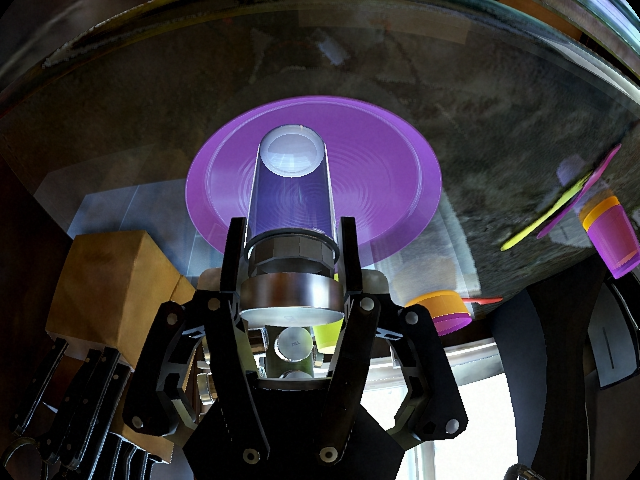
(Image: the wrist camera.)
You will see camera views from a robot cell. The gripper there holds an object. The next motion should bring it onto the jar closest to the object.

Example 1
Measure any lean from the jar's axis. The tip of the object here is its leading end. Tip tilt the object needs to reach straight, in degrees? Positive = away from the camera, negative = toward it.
+6.9°

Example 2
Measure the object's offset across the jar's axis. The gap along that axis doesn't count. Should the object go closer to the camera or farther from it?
Closer

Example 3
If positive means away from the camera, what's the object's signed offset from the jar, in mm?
+1.6 mm
